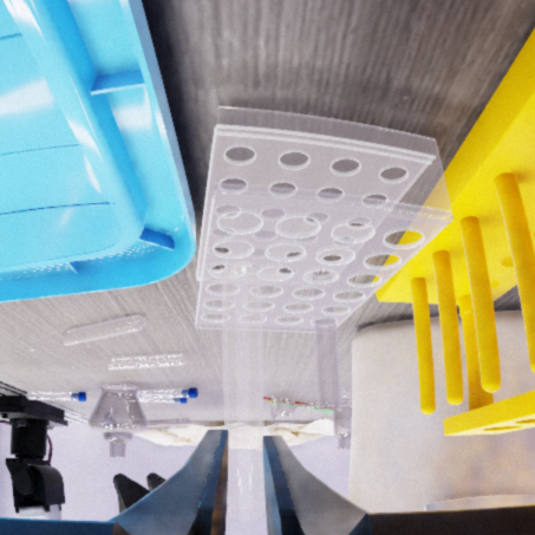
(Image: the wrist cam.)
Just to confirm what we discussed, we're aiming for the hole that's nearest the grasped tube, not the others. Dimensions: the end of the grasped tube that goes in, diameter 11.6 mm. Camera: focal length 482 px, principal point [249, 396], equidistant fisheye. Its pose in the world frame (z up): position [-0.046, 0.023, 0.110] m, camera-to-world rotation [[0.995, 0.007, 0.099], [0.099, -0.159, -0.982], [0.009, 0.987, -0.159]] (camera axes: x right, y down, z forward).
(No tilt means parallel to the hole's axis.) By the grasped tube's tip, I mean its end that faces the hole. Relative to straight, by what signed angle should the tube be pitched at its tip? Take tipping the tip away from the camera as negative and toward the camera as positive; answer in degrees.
-15°

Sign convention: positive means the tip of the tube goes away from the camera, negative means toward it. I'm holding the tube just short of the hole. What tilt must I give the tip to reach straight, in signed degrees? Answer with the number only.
15

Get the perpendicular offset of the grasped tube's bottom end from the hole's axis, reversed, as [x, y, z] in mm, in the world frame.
[-0.1, -1.7, 0.0]

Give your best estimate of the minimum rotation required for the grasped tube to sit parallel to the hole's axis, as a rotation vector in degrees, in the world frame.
[-15, -2, 0]

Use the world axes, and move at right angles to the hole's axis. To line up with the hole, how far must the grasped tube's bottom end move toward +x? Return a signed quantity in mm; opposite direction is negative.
-0.1
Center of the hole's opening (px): [240, 223]
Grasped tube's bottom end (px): [240, 260]
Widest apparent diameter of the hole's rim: 44 px
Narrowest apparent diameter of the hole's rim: 21 px
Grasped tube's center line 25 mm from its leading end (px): [242, 343]
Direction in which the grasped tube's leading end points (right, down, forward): [-0.02, -0.99, -0.10]
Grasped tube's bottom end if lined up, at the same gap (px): [240, 262]
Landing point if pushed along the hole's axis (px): [240, 221]
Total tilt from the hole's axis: 15 degrees
